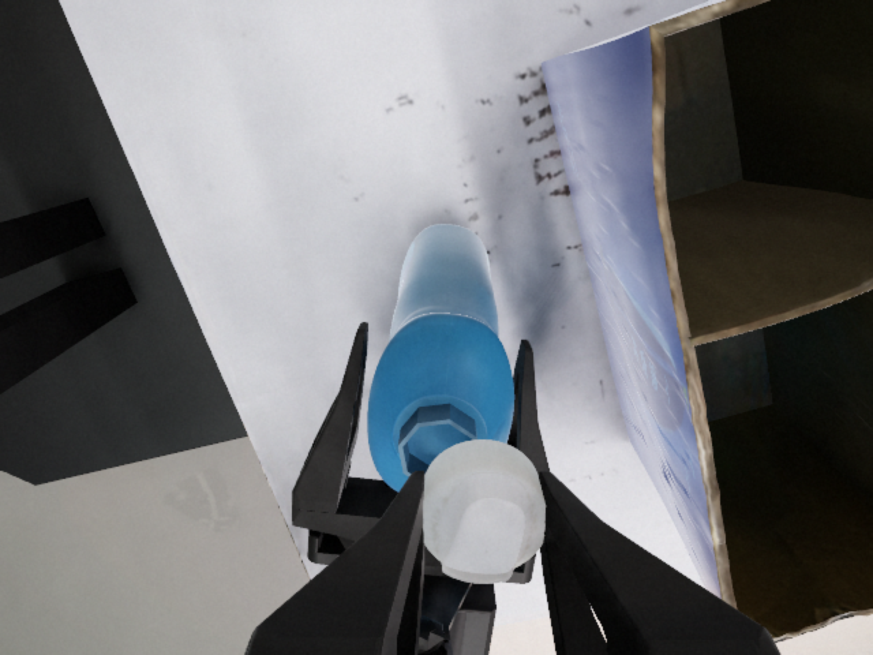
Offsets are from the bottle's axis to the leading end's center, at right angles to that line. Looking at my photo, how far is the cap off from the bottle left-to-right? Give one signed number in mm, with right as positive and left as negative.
+12.0 mm
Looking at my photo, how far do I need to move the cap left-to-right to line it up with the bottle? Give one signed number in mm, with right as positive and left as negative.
-12.0 mm
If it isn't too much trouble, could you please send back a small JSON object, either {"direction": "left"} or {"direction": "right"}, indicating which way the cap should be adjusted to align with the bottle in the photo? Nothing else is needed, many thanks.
{"direction": "left"}
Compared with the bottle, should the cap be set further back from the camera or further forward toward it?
Further back
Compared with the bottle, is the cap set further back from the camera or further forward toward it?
Further forward
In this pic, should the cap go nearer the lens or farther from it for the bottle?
Farther
